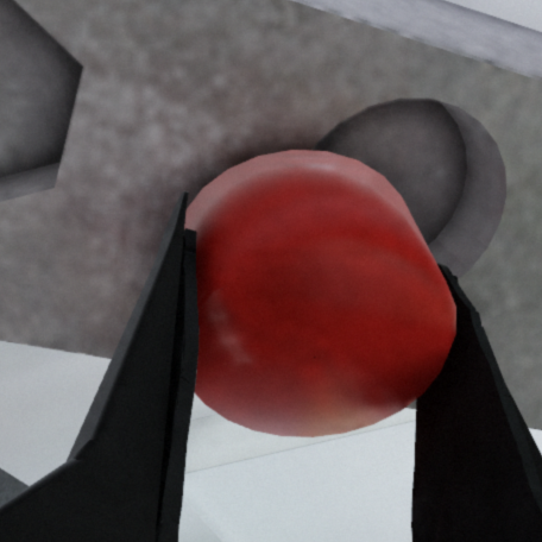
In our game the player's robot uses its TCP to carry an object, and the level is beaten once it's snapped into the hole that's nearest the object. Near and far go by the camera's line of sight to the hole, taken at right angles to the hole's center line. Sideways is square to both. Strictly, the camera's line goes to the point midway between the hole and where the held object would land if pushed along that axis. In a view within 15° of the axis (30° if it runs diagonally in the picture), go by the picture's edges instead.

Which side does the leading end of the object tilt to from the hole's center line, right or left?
Right
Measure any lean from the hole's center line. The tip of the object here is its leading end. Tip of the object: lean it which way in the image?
Left
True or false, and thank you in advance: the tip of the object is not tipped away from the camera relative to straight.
True
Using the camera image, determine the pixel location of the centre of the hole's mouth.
(397, 210)
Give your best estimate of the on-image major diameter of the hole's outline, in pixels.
235
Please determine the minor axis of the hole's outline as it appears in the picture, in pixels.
197
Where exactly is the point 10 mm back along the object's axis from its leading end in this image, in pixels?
(304, 306)
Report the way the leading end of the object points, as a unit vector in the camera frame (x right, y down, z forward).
[0.00, -0.52, 0.86]
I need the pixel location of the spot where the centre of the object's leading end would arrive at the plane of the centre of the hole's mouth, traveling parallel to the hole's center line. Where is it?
(282, 232)
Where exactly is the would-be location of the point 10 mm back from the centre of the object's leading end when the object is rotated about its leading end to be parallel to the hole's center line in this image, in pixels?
(316, 292)
